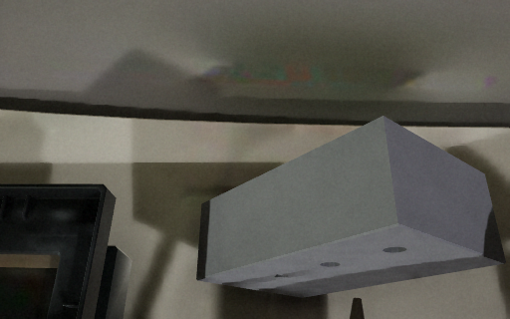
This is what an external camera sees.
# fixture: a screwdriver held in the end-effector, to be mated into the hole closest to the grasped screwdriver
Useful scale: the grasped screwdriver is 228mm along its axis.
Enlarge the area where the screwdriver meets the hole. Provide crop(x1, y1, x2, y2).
crop(310, 219, 410, 319)
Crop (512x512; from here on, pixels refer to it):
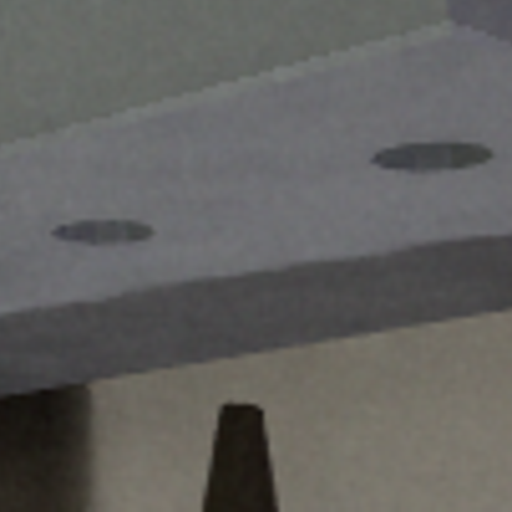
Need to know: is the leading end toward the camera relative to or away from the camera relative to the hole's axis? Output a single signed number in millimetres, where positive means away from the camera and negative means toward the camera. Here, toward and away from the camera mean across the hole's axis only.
-1.5
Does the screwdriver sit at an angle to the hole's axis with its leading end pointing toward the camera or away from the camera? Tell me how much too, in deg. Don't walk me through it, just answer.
away, 8 degrees
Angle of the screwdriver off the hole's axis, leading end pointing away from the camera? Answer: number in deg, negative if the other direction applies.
8
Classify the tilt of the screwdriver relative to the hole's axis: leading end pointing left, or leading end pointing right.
right
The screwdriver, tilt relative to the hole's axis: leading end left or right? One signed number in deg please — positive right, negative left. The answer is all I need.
6
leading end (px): (241, 408)
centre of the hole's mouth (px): (104, 232)
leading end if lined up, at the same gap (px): (115, 415)
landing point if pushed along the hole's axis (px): (225, 223)
